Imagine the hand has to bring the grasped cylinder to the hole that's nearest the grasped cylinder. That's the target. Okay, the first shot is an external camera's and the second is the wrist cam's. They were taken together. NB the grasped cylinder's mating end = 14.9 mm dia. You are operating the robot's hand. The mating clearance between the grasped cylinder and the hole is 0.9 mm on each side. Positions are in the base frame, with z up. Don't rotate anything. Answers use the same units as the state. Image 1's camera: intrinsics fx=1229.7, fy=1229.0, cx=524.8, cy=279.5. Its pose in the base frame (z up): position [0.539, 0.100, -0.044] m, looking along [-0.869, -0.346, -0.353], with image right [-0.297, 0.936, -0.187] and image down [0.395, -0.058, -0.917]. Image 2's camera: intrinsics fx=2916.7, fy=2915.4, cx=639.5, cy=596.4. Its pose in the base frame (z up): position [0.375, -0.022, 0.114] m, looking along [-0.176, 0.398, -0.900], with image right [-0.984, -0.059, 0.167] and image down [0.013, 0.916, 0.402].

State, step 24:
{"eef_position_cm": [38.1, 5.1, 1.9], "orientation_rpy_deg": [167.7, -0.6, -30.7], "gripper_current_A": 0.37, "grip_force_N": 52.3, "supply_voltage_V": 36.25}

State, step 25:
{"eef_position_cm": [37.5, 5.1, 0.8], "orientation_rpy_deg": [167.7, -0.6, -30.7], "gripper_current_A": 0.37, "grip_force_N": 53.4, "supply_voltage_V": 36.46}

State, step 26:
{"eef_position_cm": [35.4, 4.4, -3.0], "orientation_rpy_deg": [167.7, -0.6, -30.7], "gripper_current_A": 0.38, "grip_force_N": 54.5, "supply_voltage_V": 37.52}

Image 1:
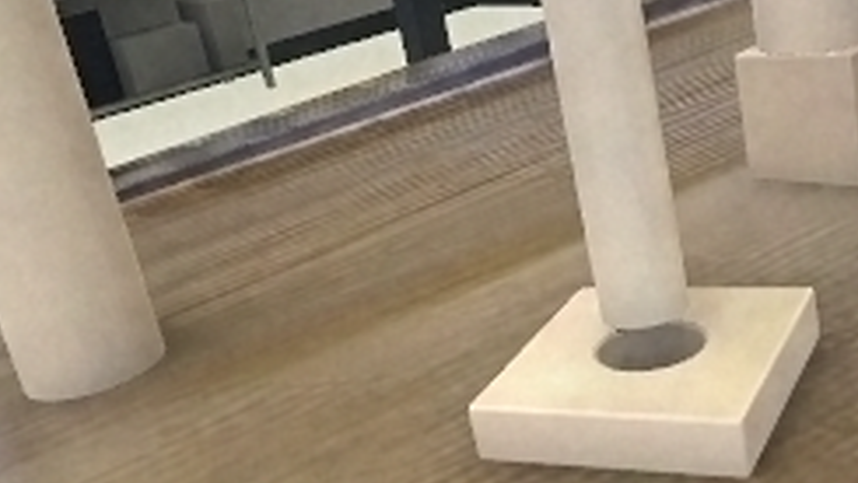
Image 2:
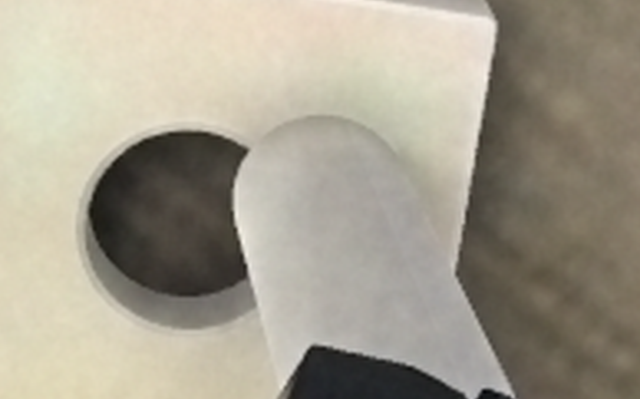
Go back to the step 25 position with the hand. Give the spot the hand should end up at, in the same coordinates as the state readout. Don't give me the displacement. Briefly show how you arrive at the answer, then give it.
Now at [35.4, 4.4, -3.0]
Move by [2.1, 0.7, 3.8]
x: 35.4 + 2.1 = 37.5
y: 4.4 + 0.7 = 5.1
z: -3.0 + 3.8 = 0.8
So: [37.5, 5.1, 0.8]
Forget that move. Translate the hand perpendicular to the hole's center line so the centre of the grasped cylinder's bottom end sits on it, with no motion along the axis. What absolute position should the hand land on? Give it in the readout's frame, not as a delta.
[36.5, 4.7, -3.0]
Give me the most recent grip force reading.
54.5 N
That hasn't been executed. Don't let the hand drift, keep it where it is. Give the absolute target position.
[35.4, 4.4, -3.0]
